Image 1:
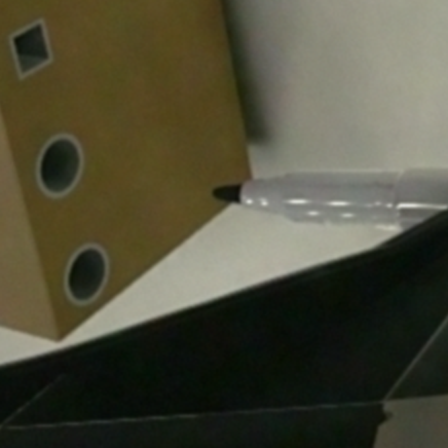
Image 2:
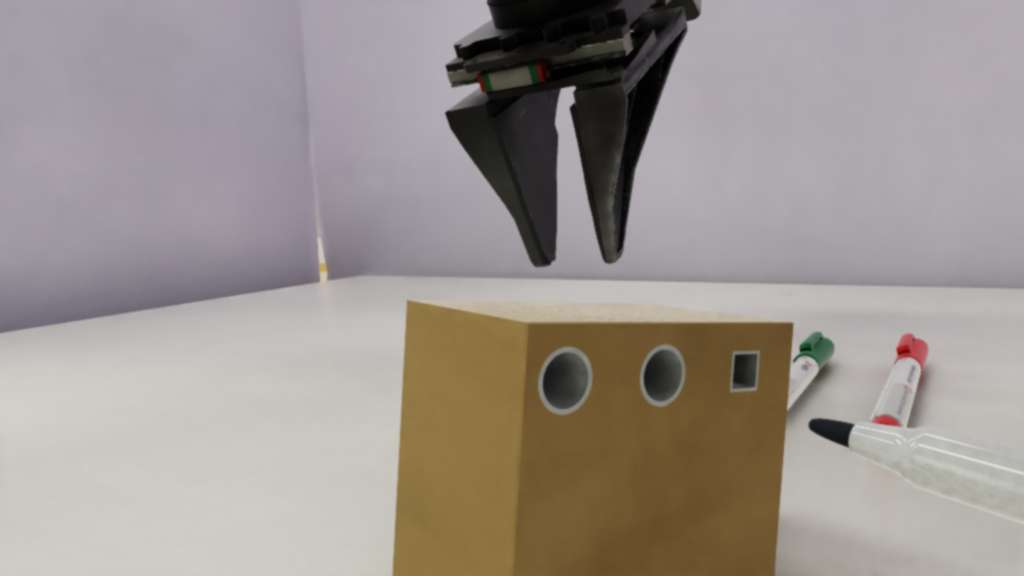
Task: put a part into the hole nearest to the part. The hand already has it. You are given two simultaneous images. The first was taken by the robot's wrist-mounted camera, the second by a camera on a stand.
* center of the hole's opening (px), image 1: (60, 165)
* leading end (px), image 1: (212, 193)
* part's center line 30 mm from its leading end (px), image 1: (374, 198)
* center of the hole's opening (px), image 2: (663, 375)
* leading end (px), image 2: (809, 423)
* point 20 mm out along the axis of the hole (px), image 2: (754, 396)
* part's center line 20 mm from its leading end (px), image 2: (955, 466)
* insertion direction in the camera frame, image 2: [-0.56, -0.07, 0.83]
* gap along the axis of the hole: 30.8 mm
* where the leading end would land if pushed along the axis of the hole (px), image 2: (658, 386)
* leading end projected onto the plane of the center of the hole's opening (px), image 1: (69, 165)
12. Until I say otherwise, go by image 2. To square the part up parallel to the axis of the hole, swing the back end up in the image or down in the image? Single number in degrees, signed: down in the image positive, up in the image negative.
-2
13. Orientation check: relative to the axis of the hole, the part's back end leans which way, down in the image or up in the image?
down
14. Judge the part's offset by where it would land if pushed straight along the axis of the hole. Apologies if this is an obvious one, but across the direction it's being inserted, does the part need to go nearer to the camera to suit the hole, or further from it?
further
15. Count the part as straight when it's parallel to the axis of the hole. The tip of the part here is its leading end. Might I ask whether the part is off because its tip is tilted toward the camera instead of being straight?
Yes
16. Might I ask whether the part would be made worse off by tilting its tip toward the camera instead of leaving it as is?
Yes
